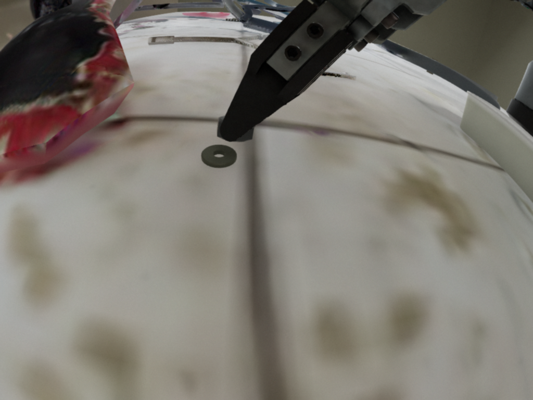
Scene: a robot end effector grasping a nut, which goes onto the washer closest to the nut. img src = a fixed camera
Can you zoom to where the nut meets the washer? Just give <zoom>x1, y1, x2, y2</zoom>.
<zoom>190, 90, 300, 200</zoom>
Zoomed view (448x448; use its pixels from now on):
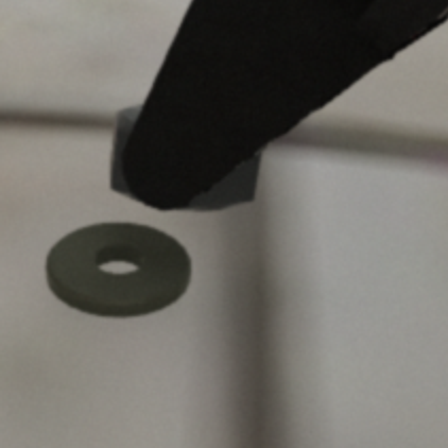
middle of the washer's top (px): [118, 258]
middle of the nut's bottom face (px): [178, 190]
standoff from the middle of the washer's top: 0.0069 m
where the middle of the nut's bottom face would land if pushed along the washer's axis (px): [174, 243]

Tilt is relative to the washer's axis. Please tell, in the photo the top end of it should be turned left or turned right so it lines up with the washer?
left

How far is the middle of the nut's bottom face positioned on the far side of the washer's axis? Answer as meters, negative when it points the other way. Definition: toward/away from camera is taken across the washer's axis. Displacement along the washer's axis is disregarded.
0.0035

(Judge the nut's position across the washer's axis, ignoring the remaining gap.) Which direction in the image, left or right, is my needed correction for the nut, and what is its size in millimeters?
Left, 6.1 mm

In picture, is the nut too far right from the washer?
Yes

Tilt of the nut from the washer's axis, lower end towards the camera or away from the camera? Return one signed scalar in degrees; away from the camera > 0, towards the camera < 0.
-13

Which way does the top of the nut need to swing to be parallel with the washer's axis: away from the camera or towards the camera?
towards
